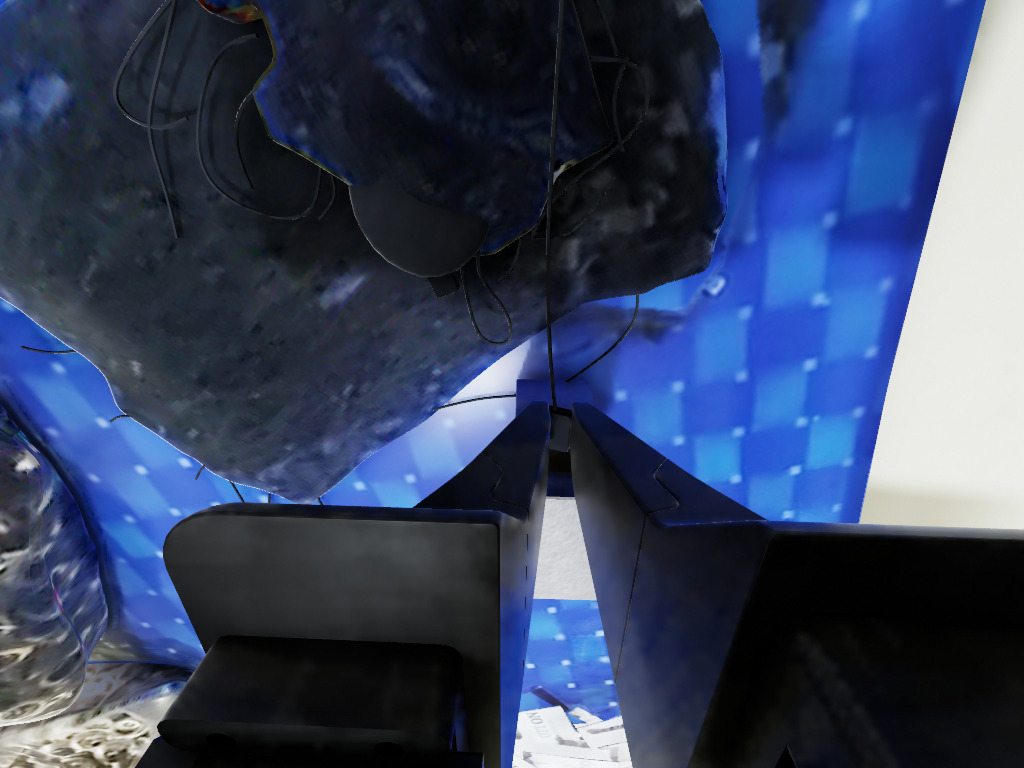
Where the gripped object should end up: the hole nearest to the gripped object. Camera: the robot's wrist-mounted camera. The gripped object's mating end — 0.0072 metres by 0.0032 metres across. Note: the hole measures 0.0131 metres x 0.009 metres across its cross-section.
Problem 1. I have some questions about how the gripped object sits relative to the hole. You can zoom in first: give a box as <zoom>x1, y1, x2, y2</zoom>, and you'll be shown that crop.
<zoom>450, 330, 620, 500</zoom>
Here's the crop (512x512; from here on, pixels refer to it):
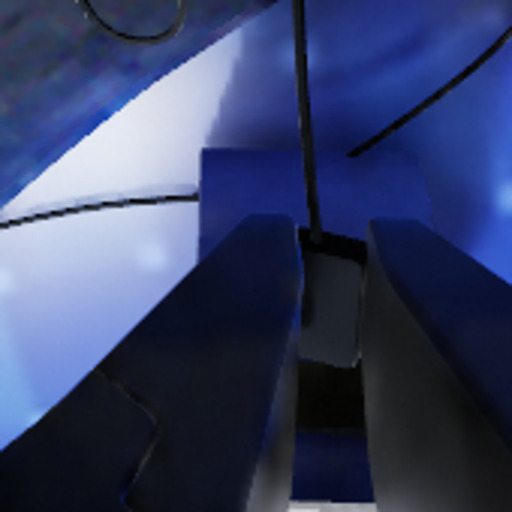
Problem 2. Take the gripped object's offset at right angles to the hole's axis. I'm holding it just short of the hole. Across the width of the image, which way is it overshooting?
To the left.
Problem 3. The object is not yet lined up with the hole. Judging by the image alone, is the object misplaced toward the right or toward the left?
Toward the left
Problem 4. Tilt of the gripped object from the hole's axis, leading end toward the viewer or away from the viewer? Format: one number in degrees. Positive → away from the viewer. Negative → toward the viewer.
-1
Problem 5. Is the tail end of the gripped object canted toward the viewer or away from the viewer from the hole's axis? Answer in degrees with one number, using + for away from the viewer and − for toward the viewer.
1
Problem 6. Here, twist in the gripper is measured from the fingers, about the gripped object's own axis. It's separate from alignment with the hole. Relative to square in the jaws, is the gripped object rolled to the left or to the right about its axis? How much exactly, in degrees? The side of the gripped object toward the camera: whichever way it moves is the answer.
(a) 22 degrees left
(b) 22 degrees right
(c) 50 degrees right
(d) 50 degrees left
a
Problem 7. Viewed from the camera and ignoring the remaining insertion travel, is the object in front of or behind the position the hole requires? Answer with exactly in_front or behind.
in_front
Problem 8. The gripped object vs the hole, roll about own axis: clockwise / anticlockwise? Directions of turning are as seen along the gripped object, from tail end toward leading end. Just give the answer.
clockwise
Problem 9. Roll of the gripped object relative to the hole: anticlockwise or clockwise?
clockwise
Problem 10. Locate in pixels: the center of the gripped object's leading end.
(320,352)
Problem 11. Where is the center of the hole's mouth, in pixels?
(358,393)
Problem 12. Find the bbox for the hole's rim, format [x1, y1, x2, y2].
[284, 360, 437, 428]
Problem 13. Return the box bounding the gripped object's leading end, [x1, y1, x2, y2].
[275, 332, 365, 374]
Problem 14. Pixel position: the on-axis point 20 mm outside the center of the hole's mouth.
(376,198)
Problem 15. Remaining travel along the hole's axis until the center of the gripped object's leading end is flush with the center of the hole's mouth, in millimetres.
5 mm
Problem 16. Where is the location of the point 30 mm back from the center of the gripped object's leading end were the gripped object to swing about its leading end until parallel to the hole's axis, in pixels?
(345,27)
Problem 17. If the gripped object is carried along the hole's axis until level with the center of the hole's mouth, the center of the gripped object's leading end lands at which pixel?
(316,401)
